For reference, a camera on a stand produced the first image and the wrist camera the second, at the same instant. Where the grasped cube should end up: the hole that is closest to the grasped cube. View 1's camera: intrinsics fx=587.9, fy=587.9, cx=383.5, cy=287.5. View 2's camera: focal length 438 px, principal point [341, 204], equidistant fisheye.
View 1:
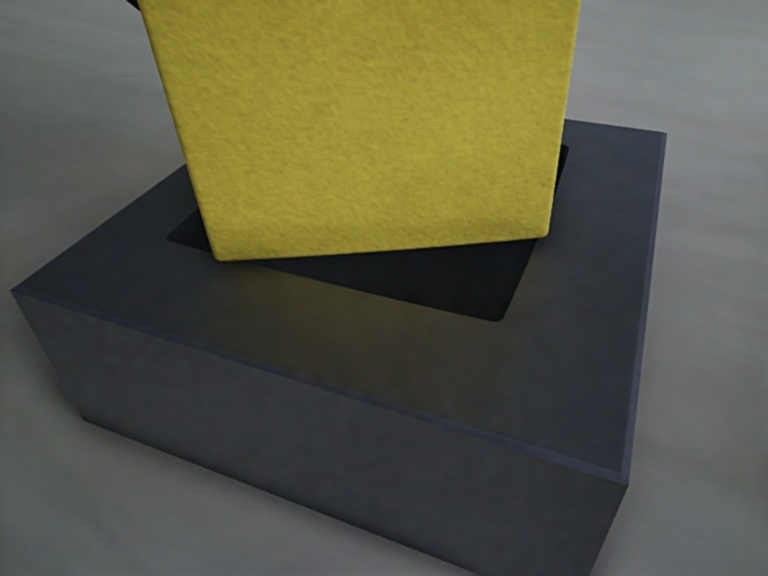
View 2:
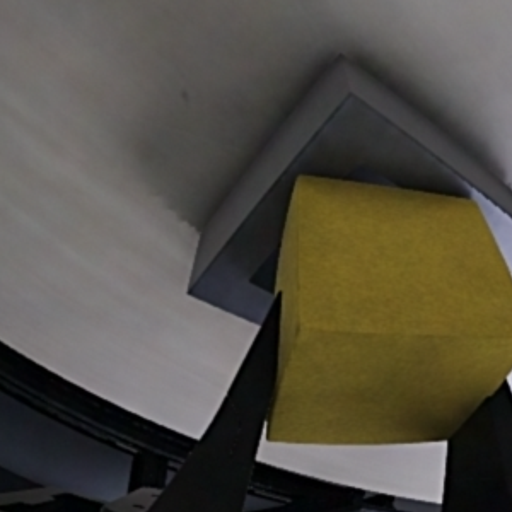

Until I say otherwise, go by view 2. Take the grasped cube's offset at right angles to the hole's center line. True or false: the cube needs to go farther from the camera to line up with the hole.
True

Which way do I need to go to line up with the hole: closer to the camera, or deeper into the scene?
Deeper into the scene.

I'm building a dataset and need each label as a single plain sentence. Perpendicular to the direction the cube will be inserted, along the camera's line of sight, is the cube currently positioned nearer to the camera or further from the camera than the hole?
It is positioned nearer to the camera.

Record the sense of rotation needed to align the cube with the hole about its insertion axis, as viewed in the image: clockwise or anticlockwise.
clockwise
